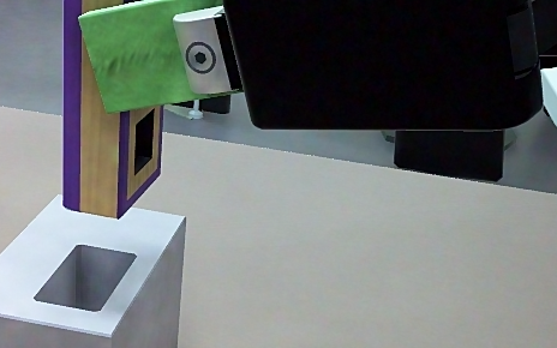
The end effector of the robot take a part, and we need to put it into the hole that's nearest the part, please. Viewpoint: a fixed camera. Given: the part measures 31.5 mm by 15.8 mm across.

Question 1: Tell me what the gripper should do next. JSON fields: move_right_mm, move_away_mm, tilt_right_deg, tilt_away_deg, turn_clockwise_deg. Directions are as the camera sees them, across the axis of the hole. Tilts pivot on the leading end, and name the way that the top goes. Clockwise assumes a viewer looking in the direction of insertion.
{"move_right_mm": -6.3, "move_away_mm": 3.1, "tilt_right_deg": 0, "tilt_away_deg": -1, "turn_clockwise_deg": -3}

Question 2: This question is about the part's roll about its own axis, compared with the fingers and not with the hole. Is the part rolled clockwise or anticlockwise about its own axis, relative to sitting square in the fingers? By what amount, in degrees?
Anticlockwise, 1.2°
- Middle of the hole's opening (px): (87,276)
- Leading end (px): (113,192)
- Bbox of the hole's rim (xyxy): [31, 243, 138, 312]
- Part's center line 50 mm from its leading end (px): (118,3)
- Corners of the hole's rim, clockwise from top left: (77,243), (138,254), (99,312), (31,300)
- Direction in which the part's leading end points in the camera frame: [-0.10, 0.89, 0.44]
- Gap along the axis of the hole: 27.2 mm
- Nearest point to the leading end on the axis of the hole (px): (89,187)
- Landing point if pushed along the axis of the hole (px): (110,282)
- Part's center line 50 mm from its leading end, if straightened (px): (119,4)
